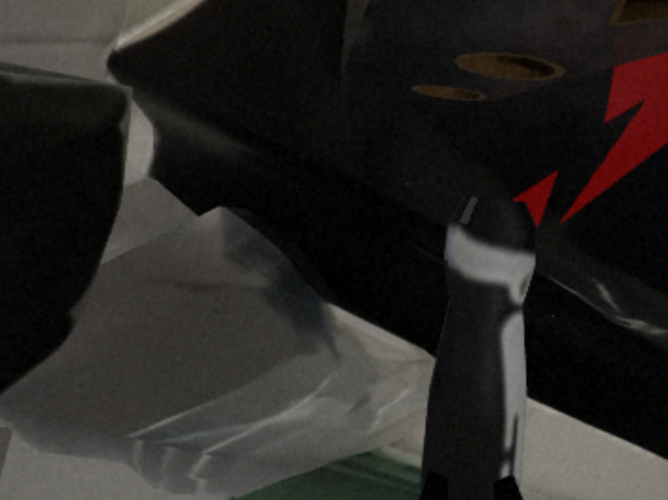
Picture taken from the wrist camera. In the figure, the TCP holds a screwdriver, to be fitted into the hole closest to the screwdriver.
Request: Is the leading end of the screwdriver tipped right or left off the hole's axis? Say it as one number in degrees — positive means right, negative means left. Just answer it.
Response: -1
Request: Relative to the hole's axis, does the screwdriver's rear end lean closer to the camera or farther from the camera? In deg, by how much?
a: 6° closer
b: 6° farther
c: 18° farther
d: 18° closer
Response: a
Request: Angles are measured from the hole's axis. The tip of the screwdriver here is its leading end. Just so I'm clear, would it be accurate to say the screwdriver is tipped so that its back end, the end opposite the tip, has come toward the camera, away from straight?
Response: Yes
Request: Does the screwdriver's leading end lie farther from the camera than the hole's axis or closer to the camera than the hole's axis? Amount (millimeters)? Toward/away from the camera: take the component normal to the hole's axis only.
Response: closer, 9 mm
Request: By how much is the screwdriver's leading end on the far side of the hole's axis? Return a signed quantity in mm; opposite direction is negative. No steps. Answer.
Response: -9
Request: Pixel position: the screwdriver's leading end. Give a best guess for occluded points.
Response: [494, 199]
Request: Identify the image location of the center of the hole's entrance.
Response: [509, 67]
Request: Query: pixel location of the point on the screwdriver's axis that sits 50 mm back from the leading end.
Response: [474, 437]
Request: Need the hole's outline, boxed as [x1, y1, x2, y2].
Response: [464, 55, 554, 78]
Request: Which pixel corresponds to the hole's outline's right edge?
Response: [554, 72]
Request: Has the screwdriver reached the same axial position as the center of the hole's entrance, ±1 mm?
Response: no
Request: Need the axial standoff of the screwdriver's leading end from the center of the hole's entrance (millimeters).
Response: 32 mm
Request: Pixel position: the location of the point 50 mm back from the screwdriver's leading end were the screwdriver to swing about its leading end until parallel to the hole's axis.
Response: [471, 423]
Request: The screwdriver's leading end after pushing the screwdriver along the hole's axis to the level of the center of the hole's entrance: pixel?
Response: [509, 58]
